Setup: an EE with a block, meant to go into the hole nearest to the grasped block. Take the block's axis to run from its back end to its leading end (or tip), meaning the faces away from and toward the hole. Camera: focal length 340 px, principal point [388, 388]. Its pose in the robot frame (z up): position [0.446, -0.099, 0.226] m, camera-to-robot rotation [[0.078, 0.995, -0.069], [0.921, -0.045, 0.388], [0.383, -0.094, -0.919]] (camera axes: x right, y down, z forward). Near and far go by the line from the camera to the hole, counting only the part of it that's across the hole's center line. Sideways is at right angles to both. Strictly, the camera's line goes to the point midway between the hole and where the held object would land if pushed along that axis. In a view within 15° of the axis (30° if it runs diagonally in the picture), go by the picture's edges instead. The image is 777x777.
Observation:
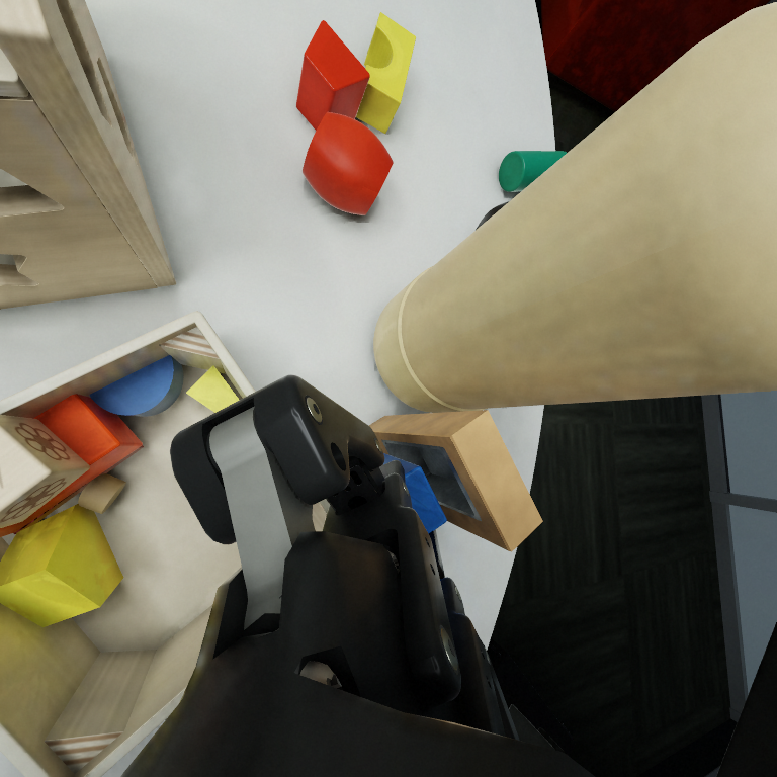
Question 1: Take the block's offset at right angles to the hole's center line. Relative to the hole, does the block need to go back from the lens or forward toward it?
Forward toward the lens, 9.6 mm.
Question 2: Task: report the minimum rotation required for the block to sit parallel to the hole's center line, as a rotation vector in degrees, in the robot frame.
[-5, -2, 2]
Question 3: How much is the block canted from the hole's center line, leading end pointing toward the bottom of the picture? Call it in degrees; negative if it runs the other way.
+4
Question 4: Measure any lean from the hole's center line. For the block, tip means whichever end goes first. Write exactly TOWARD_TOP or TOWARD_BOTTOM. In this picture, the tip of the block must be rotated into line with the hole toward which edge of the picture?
TOWARD_TOP
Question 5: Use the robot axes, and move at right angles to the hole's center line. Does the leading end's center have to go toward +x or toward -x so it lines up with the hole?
-x
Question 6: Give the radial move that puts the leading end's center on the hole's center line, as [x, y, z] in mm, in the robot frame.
[-3.3, -1.5, 8.9]
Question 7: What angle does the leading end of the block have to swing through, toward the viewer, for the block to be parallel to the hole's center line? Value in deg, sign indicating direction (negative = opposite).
-4
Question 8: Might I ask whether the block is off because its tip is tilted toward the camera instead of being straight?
Yes
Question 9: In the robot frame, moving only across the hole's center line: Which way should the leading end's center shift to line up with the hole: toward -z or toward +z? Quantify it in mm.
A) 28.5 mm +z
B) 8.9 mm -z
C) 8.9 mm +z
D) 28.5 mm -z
C
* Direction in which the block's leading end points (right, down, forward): [0.85, -0.44, 0.29]
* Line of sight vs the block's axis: 77 degrees
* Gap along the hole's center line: 4.5 mm
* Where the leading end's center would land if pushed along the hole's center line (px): [417, 476]
